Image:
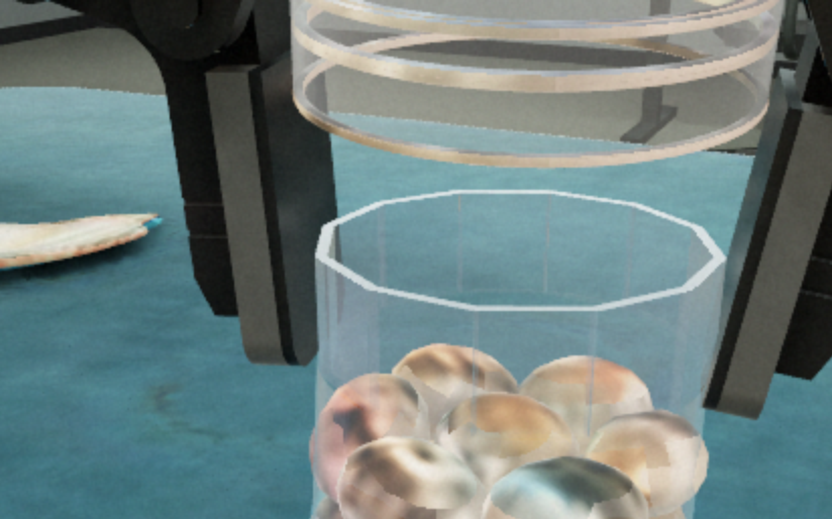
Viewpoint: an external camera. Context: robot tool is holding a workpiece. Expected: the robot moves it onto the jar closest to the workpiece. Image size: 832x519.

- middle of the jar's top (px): [517, 241]
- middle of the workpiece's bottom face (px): [528, 92]
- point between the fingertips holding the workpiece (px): [510, 350]
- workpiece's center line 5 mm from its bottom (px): [529, 48]
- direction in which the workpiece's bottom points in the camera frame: [-0.01, 0.86, 0.51]
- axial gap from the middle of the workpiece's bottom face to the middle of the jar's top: 16.7 mm
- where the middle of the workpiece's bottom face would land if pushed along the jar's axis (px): [523, 229]
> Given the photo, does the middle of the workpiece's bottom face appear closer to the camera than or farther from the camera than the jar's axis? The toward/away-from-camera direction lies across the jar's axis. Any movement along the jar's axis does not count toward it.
farther
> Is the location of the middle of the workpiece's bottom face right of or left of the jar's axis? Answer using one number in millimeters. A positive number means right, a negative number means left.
0.6
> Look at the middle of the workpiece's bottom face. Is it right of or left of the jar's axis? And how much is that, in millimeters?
right, 0.6 mm
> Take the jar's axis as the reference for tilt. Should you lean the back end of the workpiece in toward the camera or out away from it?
away
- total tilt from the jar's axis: 5°
